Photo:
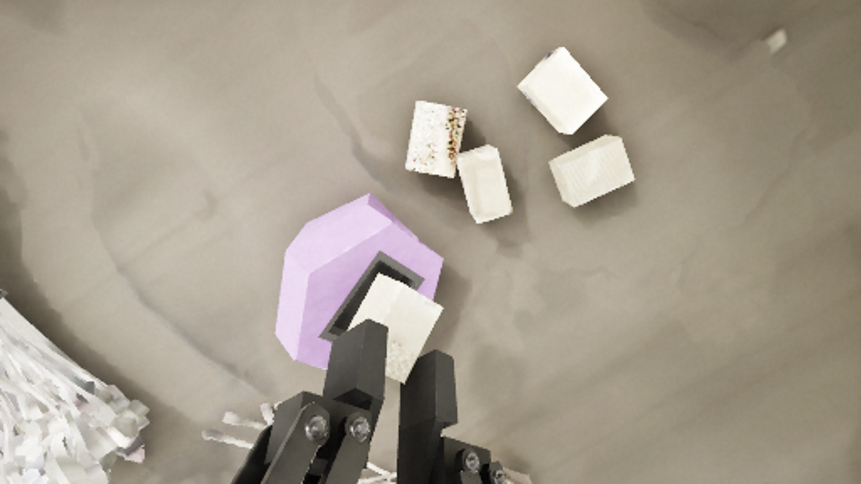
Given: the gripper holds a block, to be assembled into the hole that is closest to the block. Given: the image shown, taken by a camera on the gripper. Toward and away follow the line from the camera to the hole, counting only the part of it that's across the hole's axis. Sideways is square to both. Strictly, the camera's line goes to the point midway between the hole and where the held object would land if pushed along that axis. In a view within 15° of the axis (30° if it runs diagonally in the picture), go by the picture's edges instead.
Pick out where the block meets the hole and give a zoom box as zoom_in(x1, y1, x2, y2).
zoom_in(210, 170, 490, 450)
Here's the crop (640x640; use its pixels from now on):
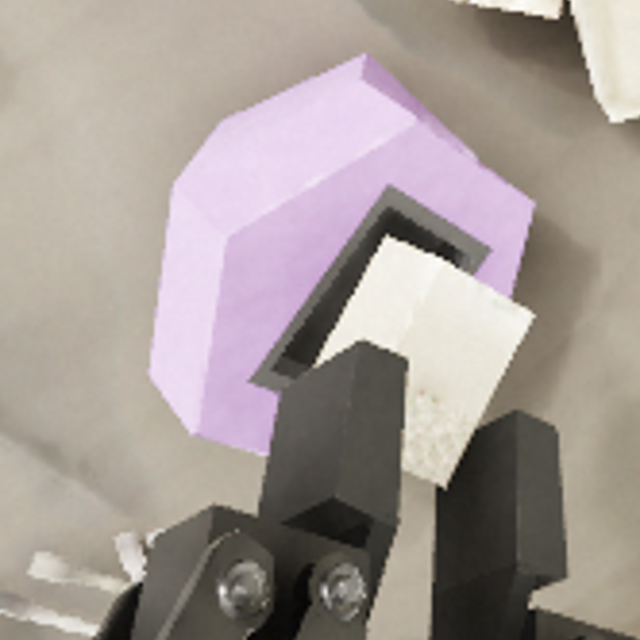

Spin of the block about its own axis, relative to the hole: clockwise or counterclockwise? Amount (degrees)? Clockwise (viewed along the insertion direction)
0 degrees

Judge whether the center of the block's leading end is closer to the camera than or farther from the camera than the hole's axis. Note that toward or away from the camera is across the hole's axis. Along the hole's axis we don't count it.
Closer

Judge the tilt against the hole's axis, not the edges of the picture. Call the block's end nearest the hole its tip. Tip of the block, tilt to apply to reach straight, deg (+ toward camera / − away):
13°

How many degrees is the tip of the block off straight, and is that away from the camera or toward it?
13°, away from the camera

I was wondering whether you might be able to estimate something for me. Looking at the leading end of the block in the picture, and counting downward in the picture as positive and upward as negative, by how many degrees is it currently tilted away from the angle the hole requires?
+8°

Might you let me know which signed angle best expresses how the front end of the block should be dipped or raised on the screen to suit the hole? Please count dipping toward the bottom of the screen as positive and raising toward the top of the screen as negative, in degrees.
-8°
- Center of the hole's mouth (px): (378, 311)
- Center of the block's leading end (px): (387, 343)
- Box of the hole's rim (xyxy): [269, 205, 475, 408]
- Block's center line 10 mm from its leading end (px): (428, 367)
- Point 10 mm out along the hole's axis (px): (414, 345)
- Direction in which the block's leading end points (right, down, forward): [-0.59, -0.15, 0.79]
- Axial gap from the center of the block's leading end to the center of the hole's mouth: 16.8 mm
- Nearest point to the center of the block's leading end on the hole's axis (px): (441, 370)
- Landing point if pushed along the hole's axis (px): (325, 283)
